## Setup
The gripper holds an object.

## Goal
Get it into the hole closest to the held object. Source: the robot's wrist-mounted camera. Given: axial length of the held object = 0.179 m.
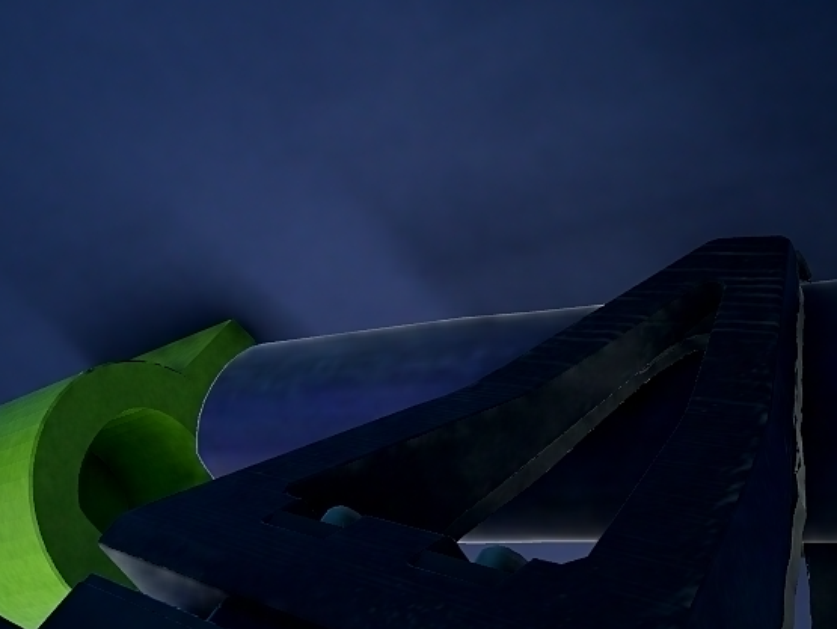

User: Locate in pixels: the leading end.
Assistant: (266, 440)
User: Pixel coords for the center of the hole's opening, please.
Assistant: (152, 492)
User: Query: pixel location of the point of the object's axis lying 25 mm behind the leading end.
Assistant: (374, 435)
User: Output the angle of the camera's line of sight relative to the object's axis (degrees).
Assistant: 44.1
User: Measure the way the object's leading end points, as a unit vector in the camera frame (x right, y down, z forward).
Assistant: [-0.75, 0.07, 0.65]
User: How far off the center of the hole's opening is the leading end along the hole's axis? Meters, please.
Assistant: 0.040 m
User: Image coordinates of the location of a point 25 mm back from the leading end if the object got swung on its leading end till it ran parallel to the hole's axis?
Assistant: (369, 411)
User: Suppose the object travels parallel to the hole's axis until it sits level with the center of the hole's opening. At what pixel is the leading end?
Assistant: (133, 478)
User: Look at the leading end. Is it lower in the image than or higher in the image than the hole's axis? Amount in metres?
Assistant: 0.004 m higher
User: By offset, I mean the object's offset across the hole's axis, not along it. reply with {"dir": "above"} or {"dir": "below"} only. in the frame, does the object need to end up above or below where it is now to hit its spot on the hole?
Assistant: {"dir": "below"}
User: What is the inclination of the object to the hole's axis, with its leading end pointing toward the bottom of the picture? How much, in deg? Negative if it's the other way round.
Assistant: -9.1
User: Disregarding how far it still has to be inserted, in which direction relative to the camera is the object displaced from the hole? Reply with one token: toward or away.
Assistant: toward
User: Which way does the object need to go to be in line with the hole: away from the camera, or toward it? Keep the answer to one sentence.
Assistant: It needs to go away from the camera.
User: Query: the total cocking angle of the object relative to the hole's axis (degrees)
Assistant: 9.1
